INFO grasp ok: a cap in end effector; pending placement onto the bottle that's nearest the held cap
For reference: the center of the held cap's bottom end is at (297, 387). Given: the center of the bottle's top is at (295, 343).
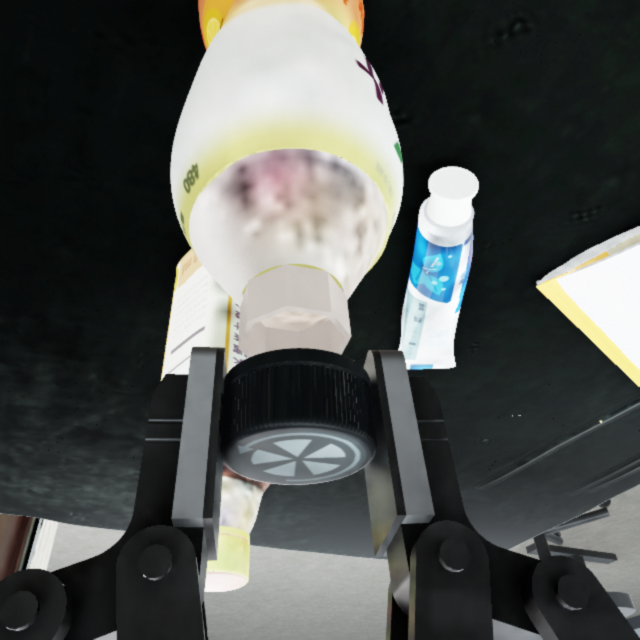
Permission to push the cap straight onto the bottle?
No. Swing the cap's back end 4° toward the viewer, pivoting on its leading end. Then push it straight on.
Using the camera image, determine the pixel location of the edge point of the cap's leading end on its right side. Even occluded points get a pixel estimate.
(370, 385)
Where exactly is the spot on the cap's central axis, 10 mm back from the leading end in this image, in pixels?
(297, 430)
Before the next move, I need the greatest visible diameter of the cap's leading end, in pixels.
147
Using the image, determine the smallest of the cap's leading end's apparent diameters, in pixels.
73
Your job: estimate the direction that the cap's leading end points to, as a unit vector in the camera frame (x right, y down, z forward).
[-0.04, -0.81, 0.58]
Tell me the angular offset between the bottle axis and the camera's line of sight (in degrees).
52
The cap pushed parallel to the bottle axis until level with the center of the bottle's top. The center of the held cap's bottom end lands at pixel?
(295, 343)
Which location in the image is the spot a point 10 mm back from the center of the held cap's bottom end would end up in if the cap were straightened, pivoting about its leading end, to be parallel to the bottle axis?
(298, 428)
